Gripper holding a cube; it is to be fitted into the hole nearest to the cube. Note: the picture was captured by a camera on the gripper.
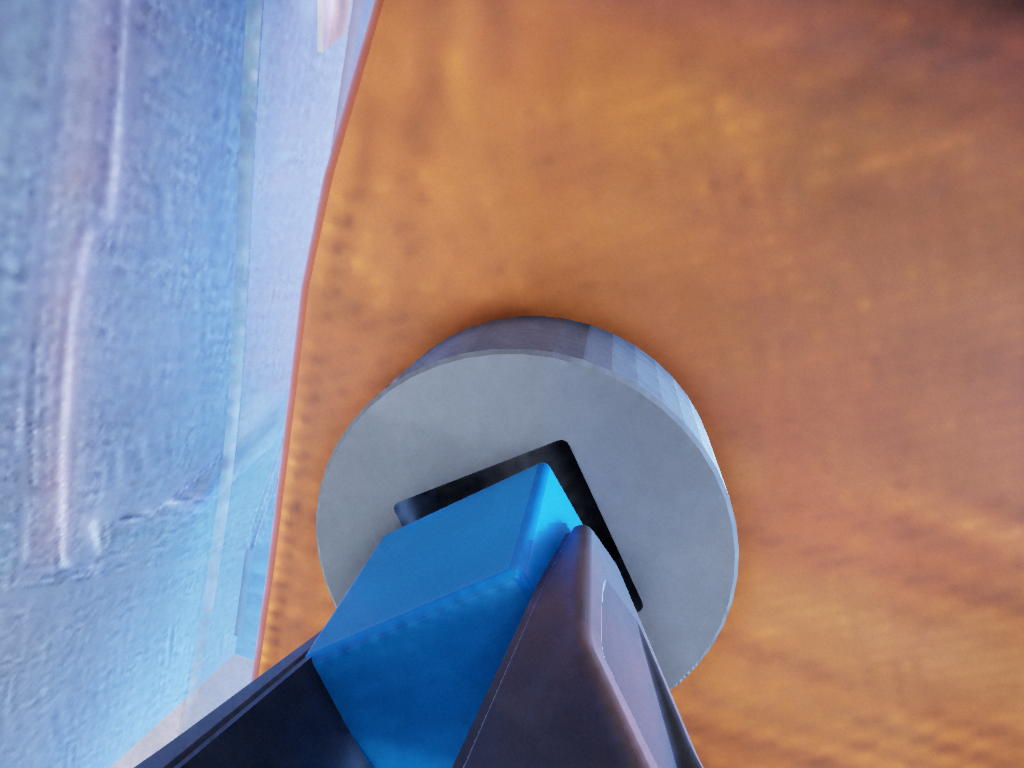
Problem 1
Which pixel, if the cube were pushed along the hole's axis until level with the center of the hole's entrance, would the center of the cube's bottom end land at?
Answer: (512, 569)

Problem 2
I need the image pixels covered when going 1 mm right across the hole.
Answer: 6.5

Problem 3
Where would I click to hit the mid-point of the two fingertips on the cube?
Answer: (484, 579)

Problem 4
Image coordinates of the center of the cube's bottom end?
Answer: (510, 578)

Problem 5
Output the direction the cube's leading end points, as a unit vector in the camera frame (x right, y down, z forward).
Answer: [0.15, -0.28, 0.95]

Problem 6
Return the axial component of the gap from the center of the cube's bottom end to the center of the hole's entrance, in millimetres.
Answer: 2.6

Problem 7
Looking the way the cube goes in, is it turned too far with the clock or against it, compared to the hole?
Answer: Against it

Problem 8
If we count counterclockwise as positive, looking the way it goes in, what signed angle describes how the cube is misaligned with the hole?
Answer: 4°

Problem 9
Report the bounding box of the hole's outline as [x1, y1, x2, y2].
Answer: [390, 437, 646, 663]

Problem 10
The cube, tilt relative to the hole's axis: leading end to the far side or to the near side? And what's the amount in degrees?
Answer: 0°

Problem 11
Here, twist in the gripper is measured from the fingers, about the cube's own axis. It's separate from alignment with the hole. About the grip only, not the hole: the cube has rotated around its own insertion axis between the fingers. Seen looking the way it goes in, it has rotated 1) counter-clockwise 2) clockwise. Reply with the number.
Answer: 1

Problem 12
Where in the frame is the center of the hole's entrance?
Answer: (517, 557)
